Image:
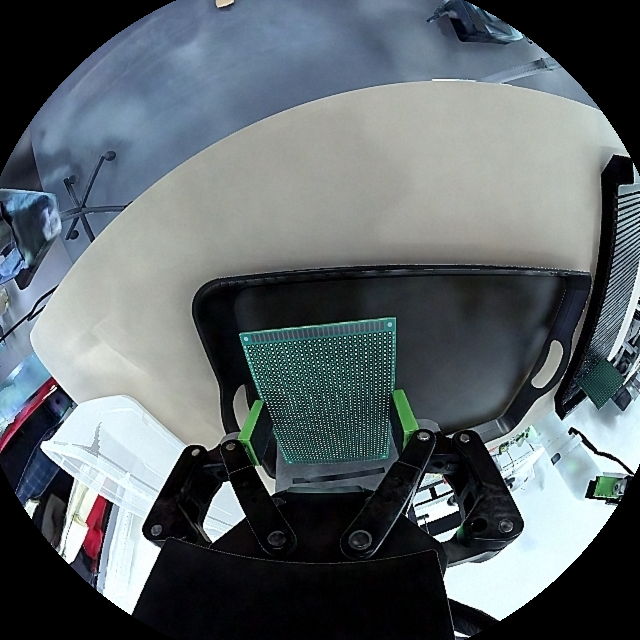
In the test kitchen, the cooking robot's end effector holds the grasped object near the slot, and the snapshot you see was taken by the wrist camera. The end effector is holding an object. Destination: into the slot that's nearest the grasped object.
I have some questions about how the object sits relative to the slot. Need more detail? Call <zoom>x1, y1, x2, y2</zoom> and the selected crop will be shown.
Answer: <zoom>190, 290, 450, 550</zoom>
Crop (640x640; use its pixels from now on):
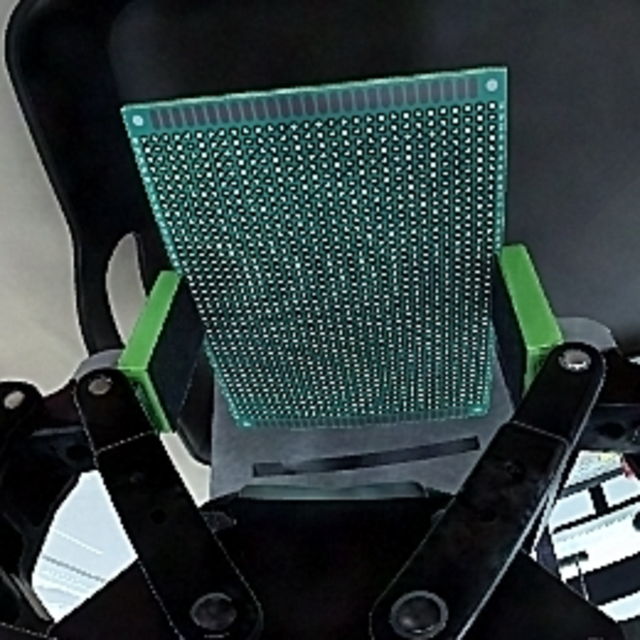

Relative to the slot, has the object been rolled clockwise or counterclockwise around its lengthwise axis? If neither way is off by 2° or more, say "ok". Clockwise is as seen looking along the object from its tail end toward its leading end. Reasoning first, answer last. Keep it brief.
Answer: Across its leading end, its midline runs from [239, 427] to [486, 411]
Matched to the slot, that would run from [238, 435] to [484, 403]
So it's rolled about 5° clockwise
So: Clockwise

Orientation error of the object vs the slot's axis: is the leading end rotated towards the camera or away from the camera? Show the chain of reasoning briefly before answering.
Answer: Leading end at [361, 424]
50 mm back along its center line: [345, 326]
If it were straight, that would be at [351, 346]
The difference has a component of 21.3 px away from the camera
At about 3.14 px/mm, that's 21.3 / 3.14 = 6.8 mm
Its tail end leans asin(6.8 / 50) = 8° that way, so its leading end points towards the camera
So: Towards

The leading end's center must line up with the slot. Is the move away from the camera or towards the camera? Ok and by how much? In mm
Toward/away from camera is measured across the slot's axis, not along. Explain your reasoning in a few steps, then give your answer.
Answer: Leading end at [361, 424], slot at [366, 460]
Gap along the axis ≈ 35.3 mm
Pushed straight in, it lands at [366, 461]
Its miss has a component of 0.6 px towards the camera
Scale that way ≈ 2.38 px/mm
Offset = 0.6 / 2.38 = 0.3 mm
So: Away, 0.3 mm

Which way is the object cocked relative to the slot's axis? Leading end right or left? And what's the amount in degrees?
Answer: Right, 1°
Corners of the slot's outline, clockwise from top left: [252, 463], [477, 435], [480, 449], [252, 477]
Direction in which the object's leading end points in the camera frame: [0.13, 0.91, 0.40]
